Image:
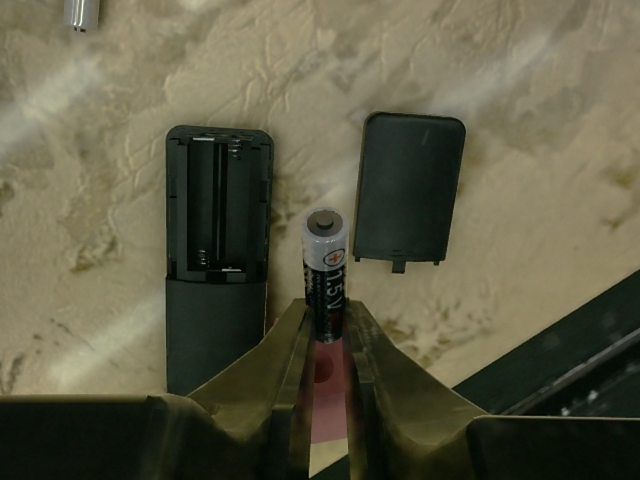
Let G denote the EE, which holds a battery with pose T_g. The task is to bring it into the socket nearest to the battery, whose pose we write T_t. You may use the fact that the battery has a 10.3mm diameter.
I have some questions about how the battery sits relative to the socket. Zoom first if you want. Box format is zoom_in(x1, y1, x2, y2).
zoom_in(240, 210, 440, 410)
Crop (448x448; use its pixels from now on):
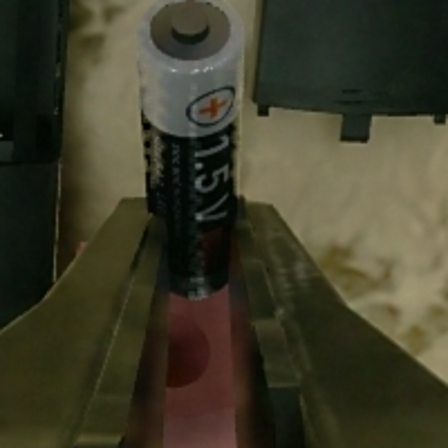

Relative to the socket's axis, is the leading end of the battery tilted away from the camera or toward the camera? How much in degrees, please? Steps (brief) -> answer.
Leading end at (193, 262)
30 mm back along its center line: (191, 112)
If it were straight, that would be at (234, 110)
The difference has a component of 11.6 px toward the camera
At about 7.64 px/mm, that's 11.6 / 7.64 = 1.5 mm
Its tail end leans asin(1.5 / 30) = 3° that way, so its leading end points away from the camera
Answer: Away, 3 degrees

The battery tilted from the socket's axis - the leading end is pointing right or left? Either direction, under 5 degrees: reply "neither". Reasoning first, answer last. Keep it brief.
Leading end at (193, 262)
30 mm back along its center line: (191, 112)
If it were straight, that would be at (234, 110)
The difference has a component of 41.0 px left
At about 9.82 px/mm, that's 41.0 / 9.82 = 4.2 mm
Its tail end leans asin(4.2 / 30) = 8° that way, so its leading end points right
Answer: Right
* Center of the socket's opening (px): (169, 349)
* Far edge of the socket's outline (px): (179, 314)
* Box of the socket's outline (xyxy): [129, 313, 210, 388]
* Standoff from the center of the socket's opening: 23.1 mm
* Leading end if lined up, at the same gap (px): (193, 260)
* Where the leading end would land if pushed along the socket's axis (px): (169, 351)
